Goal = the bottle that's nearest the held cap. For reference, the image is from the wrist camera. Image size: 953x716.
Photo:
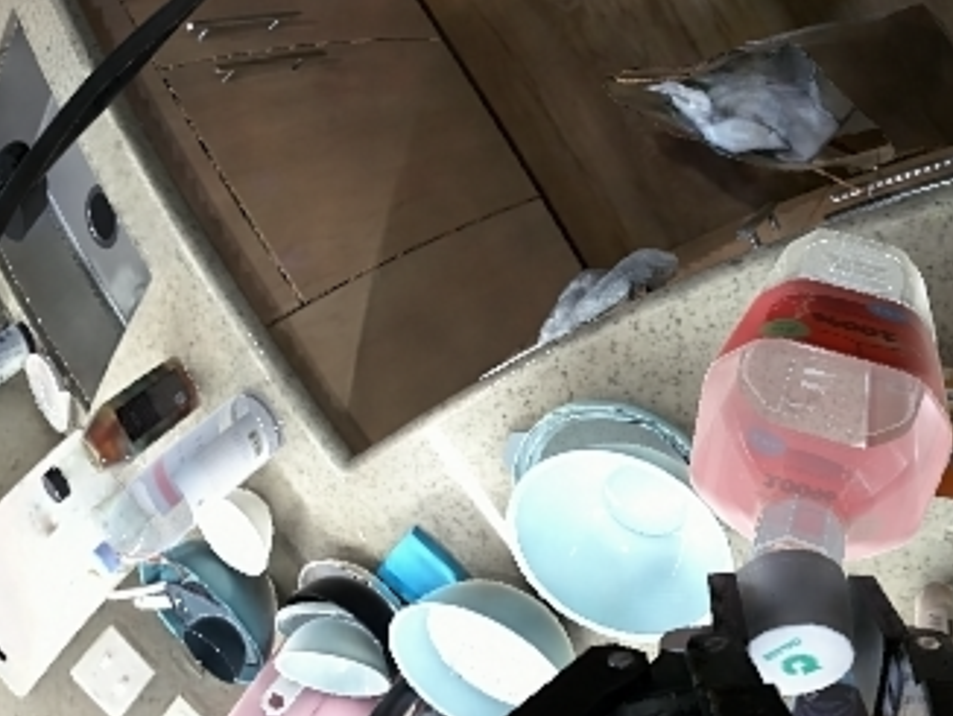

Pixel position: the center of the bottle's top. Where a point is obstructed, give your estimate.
(790, 575)
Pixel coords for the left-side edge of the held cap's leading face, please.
(726, 590)
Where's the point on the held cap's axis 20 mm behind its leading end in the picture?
(795, 651)
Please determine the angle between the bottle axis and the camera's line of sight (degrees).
41°
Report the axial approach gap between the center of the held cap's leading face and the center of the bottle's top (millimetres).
7.3 mm
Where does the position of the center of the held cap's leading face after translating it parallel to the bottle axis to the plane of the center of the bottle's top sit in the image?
(791, 575)
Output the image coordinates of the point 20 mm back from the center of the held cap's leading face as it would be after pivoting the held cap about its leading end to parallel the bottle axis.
(775, 645)
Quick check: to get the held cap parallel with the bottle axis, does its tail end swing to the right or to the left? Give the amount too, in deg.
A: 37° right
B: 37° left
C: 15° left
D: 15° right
C
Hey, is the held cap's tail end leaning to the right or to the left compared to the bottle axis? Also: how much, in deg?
right, 15°
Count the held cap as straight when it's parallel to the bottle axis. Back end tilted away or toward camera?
away
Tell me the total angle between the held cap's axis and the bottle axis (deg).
15°
